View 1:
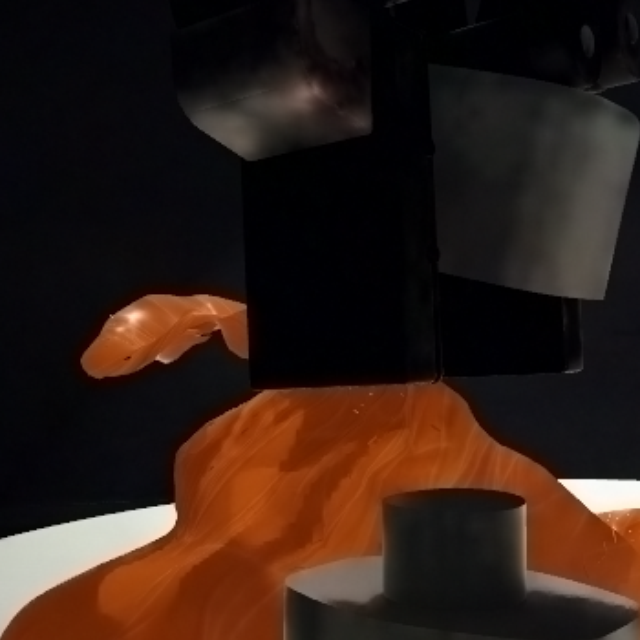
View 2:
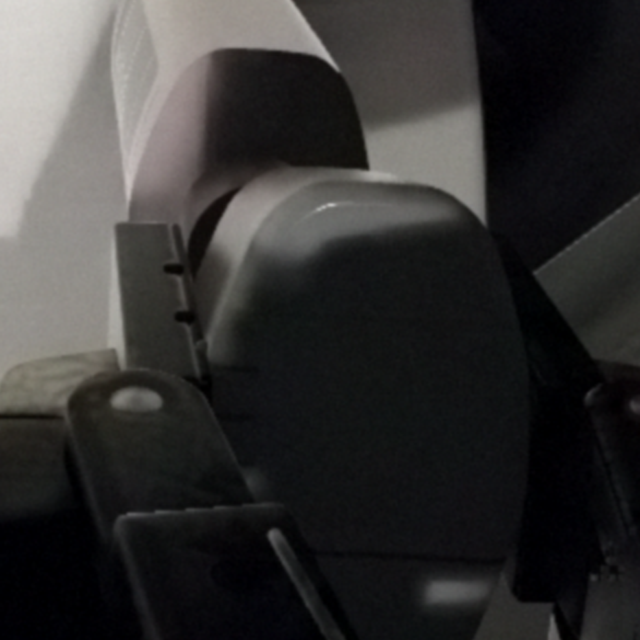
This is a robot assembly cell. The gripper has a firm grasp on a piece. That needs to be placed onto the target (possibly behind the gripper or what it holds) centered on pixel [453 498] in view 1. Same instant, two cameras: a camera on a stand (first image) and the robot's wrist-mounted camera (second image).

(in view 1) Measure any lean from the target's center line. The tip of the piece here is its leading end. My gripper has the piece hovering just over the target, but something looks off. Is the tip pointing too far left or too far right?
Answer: Too far left.
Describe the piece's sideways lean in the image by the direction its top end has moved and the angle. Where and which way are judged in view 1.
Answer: Right, 11°
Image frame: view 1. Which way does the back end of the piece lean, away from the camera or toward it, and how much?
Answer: Toward the camera, 8 degrees.
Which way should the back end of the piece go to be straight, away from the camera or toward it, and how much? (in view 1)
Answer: Away from the camera, 8 degrees.
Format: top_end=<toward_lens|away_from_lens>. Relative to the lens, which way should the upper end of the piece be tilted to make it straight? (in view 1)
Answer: top_end=away_from_lens
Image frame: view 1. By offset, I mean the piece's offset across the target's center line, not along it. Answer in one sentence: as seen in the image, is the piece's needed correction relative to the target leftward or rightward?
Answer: Its needed correction is rightward.
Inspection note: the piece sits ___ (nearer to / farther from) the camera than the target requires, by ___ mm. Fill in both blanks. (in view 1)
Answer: Nearer to, 0.8 mm
